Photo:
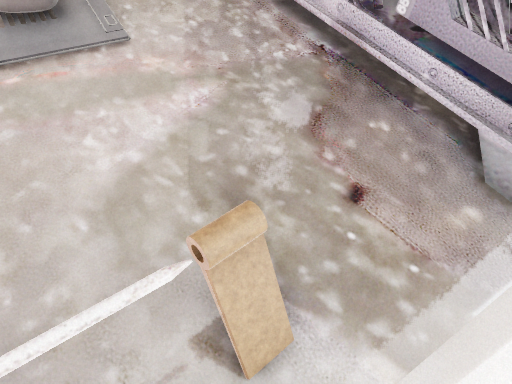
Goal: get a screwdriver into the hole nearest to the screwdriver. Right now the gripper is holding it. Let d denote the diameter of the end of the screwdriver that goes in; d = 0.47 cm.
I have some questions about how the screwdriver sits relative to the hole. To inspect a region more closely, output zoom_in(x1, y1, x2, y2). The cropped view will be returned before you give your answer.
zoom_in(100, 210, 240, 350)
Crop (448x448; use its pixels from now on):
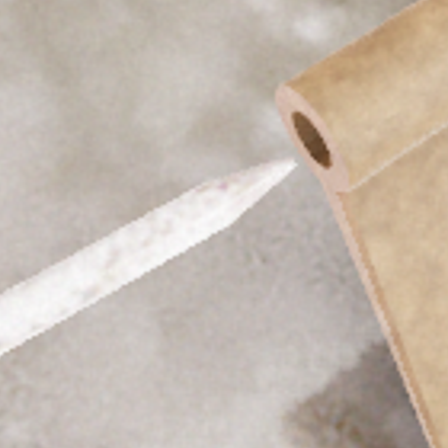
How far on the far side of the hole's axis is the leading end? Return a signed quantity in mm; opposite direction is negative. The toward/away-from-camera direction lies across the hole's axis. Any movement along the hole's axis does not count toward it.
-5.2
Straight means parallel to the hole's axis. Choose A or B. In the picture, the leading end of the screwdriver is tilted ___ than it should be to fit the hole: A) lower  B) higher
A
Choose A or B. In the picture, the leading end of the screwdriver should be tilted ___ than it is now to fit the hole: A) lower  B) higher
B
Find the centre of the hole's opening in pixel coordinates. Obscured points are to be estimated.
(311, 139)
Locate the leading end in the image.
(293, 161)
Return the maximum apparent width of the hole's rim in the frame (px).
67
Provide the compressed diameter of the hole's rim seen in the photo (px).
20
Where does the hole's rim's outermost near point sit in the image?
(320, 133)
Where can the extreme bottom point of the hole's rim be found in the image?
(329, 168)
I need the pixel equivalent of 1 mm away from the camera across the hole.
2.8
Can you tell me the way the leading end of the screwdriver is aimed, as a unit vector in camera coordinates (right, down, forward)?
[0.79, -0.39, 0.48]
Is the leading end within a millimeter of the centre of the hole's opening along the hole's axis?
no
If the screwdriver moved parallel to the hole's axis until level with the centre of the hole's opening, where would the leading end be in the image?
(328, 138)
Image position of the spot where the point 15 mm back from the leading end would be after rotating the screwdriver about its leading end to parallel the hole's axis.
(165, 243)
